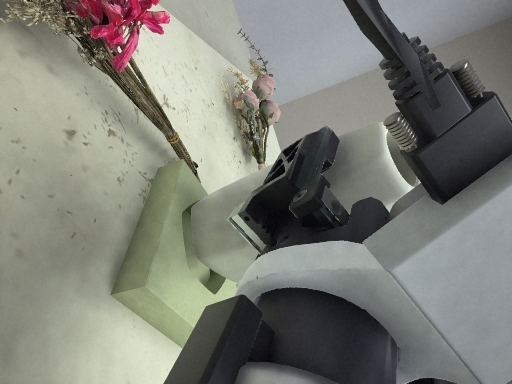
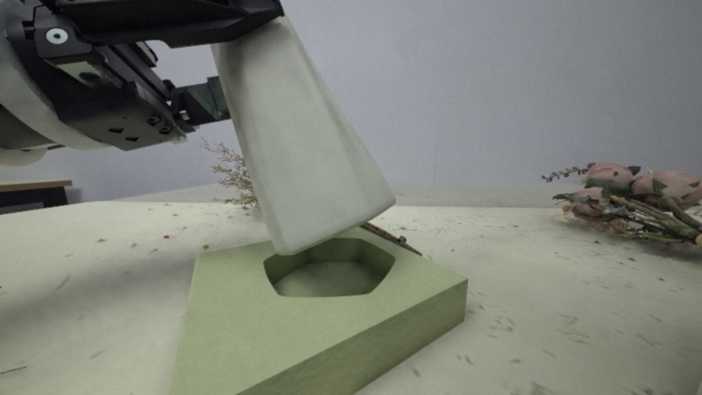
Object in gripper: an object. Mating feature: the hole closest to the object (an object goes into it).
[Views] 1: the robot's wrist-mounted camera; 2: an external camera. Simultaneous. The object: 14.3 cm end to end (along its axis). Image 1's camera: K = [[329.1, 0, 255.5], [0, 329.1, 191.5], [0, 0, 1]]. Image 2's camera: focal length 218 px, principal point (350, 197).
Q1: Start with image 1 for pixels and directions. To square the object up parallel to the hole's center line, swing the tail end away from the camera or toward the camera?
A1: away

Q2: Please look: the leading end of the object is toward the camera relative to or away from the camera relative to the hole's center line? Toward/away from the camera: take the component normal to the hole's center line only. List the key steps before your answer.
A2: Image 1: leading end at (228, 234), hole at (207, 244)
Image 2: leading end at (337, 229), hole at (330, 259)
Let g be the gap along the axis, d the offset away from image 1's camera, and s the offset downward in image 1
s ≈ -3.8 mm
In image 1 it looks 17.2 mm out along the axis: 0.9 g + 0.44 d = 17.2
In image 2 it looks 4.9 mm across the axis (right is positive): 0.94 d - 0.35 s = 4.9
Solving: g = 17.3 mm, d = 3.8 mm
=> away

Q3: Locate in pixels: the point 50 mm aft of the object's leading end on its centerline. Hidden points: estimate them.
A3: (273, 214)

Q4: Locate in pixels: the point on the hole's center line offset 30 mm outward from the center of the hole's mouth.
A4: (242, 235)

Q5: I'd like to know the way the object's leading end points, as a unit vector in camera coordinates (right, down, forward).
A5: [-0.67, 0.35, 0.65]

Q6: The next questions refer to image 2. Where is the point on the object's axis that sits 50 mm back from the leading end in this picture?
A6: (303, 150)

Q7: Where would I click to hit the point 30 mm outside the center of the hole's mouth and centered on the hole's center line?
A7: (328, 209)

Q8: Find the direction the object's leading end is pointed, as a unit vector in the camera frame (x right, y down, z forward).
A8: [0.40, 0.91, -0.03]

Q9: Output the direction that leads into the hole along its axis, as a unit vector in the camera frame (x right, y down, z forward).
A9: [0.01, 0.98, 0.18]

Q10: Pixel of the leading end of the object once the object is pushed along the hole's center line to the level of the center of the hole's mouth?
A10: (338, 257)

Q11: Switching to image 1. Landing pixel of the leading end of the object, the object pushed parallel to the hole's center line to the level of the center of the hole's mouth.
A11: (208, 239)
